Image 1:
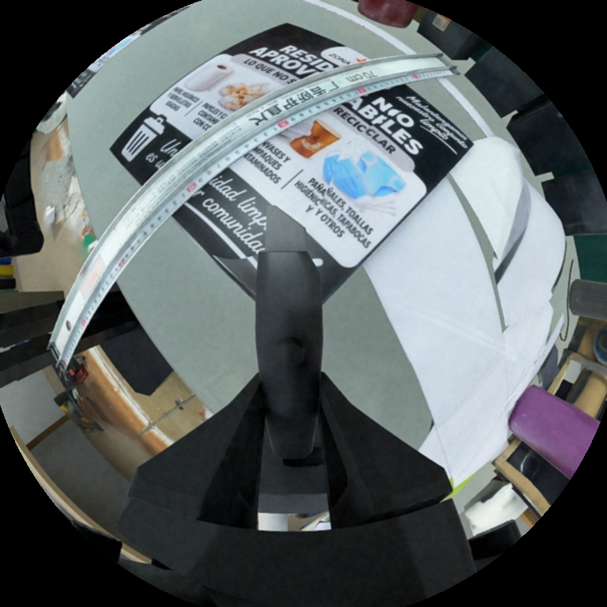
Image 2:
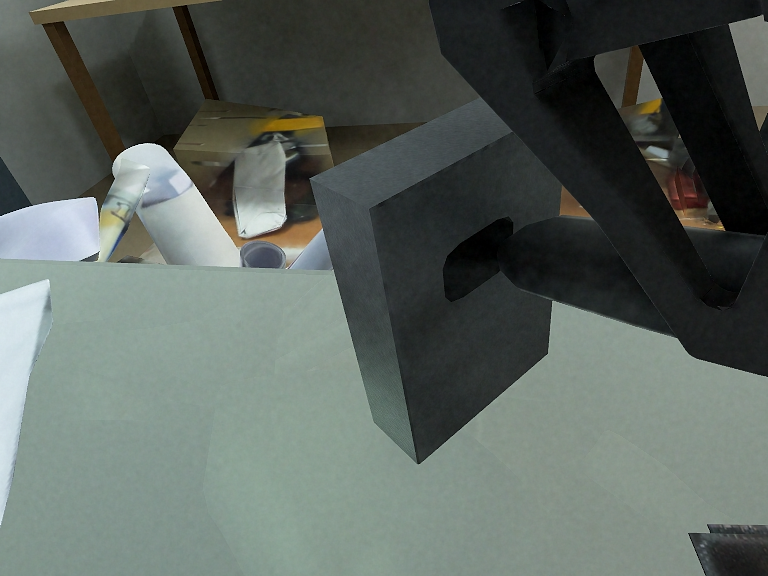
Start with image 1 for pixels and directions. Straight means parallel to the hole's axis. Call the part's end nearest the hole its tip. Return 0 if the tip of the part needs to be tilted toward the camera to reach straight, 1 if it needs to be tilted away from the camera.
0

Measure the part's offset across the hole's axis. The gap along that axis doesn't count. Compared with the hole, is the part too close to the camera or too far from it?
Too close

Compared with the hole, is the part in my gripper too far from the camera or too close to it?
It's too close to the camera.

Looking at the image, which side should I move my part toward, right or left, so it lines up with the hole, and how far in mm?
Right, 7.3 mm

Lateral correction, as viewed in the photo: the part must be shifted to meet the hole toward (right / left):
Right
